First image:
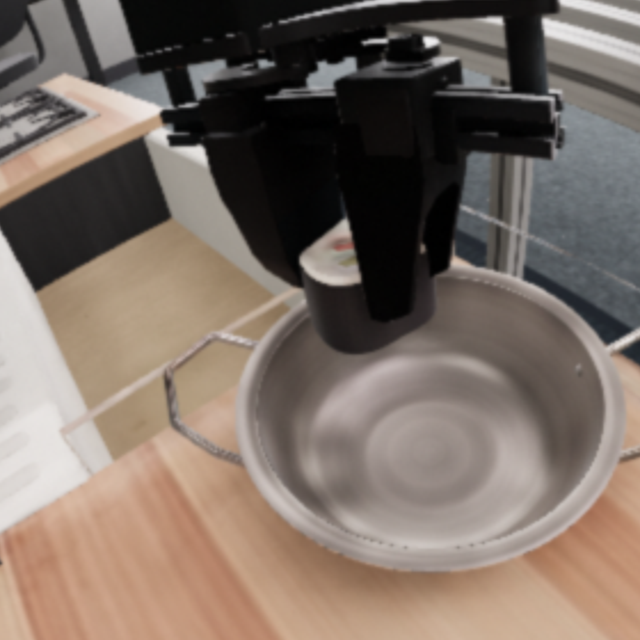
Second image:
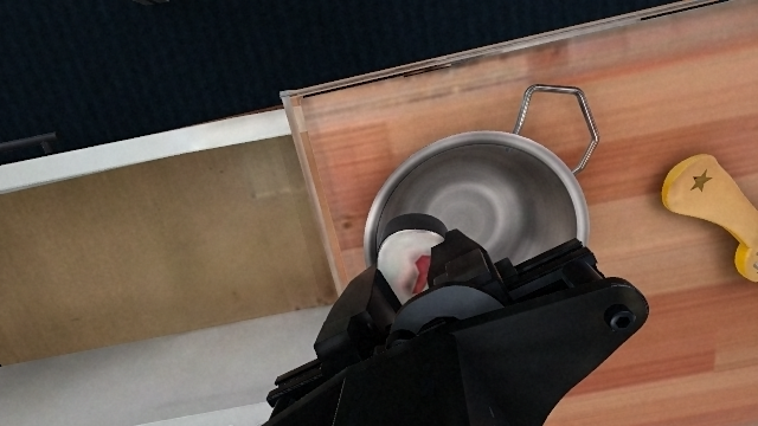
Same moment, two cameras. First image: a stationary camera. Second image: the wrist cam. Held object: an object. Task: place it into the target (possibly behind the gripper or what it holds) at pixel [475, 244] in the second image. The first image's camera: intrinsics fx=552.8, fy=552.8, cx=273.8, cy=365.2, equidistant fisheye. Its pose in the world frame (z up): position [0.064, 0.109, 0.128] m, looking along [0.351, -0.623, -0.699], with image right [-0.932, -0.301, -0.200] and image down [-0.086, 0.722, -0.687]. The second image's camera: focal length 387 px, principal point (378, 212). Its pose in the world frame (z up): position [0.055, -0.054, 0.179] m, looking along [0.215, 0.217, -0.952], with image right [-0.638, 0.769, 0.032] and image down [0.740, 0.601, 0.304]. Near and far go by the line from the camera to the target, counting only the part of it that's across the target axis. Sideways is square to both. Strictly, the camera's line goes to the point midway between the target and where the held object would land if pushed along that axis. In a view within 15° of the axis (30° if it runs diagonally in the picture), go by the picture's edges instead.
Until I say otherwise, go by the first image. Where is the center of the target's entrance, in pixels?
(431, 381)
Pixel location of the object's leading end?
(374, 315)
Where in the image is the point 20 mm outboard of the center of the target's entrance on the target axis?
(431, 318)
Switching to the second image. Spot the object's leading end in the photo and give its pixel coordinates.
(417, 251)
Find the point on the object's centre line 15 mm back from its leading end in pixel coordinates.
(417, 266)
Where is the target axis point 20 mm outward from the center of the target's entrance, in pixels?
(490, 265)
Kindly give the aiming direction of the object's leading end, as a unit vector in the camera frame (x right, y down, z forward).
[0.09, -0.28, 0.95]
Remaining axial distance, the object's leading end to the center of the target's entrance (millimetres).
3.3 mm
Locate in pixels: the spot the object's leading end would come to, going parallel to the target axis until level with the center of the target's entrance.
(416, 248)
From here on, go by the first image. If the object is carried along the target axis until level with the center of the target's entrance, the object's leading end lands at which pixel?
(375, 324)
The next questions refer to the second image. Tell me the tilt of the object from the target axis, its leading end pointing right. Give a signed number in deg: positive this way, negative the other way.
6
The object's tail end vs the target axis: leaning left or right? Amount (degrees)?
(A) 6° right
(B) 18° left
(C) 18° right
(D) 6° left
D
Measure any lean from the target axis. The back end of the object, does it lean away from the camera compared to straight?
No
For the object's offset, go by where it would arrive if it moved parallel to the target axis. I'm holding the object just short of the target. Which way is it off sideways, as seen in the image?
Left.
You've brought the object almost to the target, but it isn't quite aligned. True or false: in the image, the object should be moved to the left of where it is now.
False
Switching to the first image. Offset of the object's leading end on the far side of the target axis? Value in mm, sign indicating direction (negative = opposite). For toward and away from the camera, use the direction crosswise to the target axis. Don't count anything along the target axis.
21.2
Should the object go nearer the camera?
Yes
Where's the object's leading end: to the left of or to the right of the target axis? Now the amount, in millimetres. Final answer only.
13.3 mm left
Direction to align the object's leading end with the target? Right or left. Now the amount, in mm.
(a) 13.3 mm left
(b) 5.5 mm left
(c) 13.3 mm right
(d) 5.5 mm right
c
